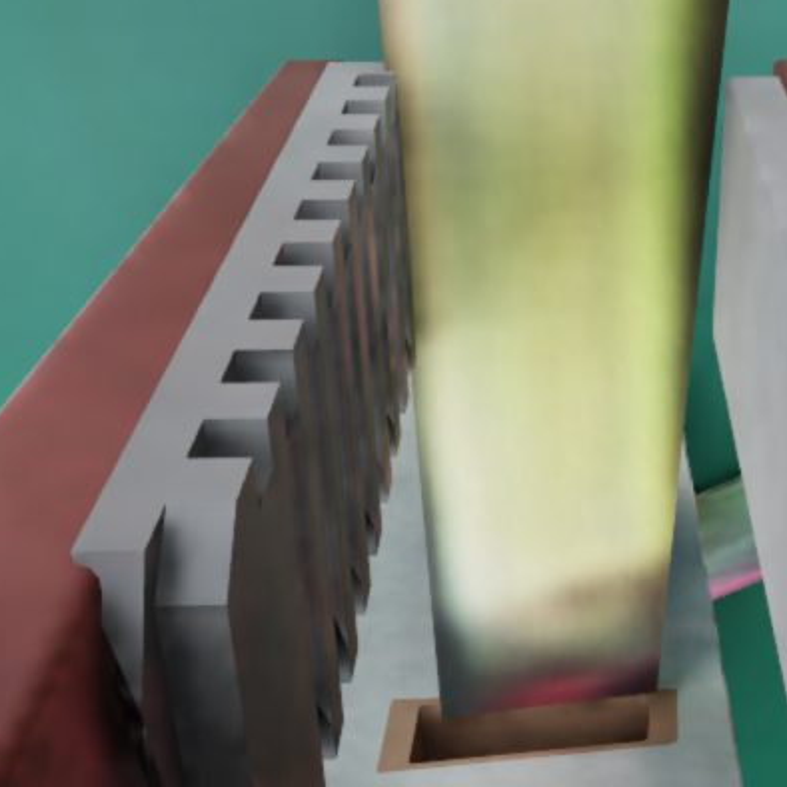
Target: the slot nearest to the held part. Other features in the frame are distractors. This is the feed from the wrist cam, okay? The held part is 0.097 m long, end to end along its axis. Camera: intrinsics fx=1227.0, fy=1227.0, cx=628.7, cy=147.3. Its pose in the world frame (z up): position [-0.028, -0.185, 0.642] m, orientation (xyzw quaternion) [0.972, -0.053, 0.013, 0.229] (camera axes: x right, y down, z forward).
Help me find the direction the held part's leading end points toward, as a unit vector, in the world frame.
[-0.12, -0.99, -0.10]
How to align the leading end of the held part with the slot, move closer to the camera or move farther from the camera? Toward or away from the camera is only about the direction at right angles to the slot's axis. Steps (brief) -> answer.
Leading end at [552, 688], slot at [532, 728]
Gap along the axis ≈ 1.5 mm
Pushed straight in, it lands at [552, 700]
Its miss has a component of 27.1 px farther from the camera
Scale that way ≈ 10.29 px/mm
Offset = 27.1 / 10.29 = 2.6 mm
Answer: Closer
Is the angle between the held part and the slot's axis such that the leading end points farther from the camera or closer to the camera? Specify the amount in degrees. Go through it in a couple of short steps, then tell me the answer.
Leading end at [552, 688]
50 mm back along its center line: [549, 192]
If it were straight, that would be at [549, 153]
The difference has a component of 35.1 px closer to the camera
At about 7.22 px/mm, that's 35.1 / 7.22 = 4.9 mm
Its tail end leans asin(4.9 / 50) = 6° that way, so its leading end points farther from the camera
Answer: 6 degrees farther
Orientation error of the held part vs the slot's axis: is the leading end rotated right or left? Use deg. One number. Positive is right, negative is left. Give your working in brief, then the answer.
Leading end at [552, 688]
50 mm back along its center line: [549, 192]
If it were straight, that would be at [549, 153]
The difference has a component of 1.3 px left
At about 15.69 px/mm, that's 1.3 / 15.69 = 0.1 mm
Its tail end leans asin(0.1 / 50) = 0° that way
Answer: 0
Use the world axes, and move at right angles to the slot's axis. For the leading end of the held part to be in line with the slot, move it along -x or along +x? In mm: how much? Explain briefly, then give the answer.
Move right ≈ -1.6 mm, along [0.99, -0.12, -0.02]
Move farther from the camera ≈ -2.6 mm, along [-0.02, 0.00, -1.00]
x: -1.6 × 0.99 + -2.6 × -0.02 = -1.5 mm
Answer: 1.5 mm -x
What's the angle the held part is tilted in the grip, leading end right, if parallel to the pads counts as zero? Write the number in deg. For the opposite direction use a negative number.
0
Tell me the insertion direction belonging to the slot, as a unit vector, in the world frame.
[-0.12, -0.99, 0.00]
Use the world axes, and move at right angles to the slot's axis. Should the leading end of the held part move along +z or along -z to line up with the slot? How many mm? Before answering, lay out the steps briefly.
Move right ≈ -1.6 mm, along [0.99, -0.12, -0.02]
Move farther from the camera ≈ -2.6 mm, along [-0.02, 0.00, -1.00]
z: -1.6 × -0.02 + -2.6 × -1.0 = 2.6 mm
Answer: 2.6 mm +z
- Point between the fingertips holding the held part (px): [563, 210]
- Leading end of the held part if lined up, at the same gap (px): [532, 716]
